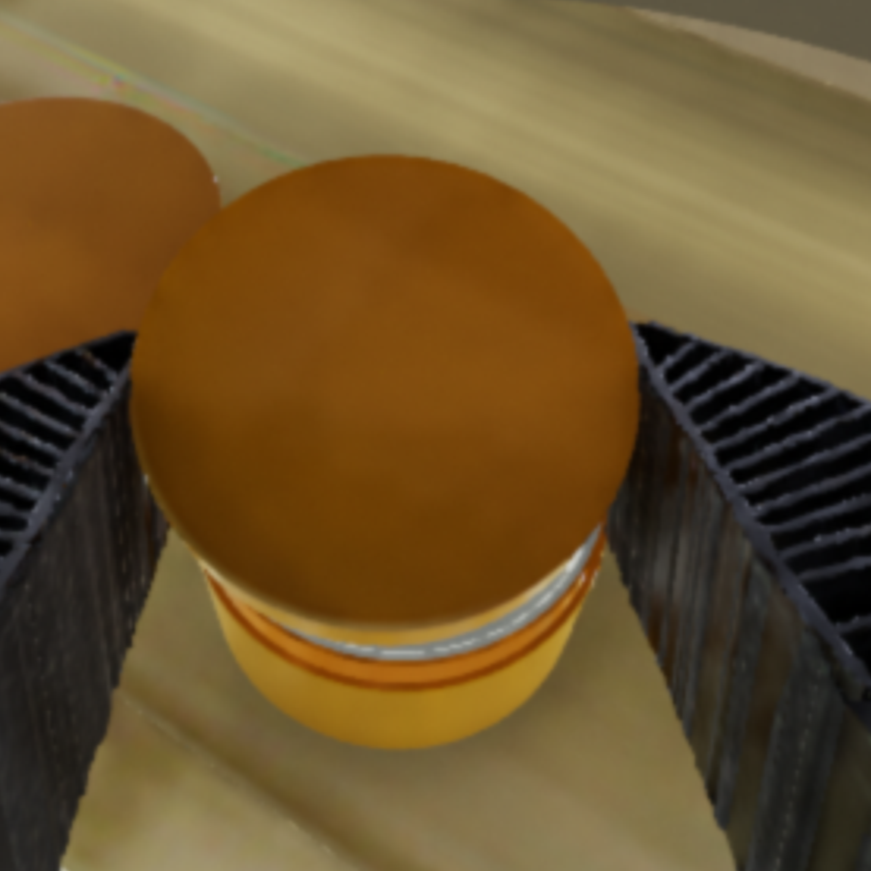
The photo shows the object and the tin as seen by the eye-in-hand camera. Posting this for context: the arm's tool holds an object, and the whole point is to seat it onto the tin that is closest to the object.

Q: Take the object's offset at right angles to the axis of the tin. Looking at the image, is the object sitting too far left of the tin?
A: Yes
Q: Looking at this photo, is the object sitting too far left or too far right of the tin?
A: It's sitting too far left.
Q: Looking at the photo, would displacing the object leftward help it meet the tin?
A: No
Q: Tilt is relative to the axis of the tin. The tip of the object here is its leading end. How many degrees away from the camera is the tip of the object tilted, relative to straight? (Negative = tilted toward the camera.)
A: 15°
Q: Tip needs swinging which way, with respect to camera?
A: Toward the camera.
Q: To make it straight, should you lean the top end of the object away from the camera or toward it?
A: away
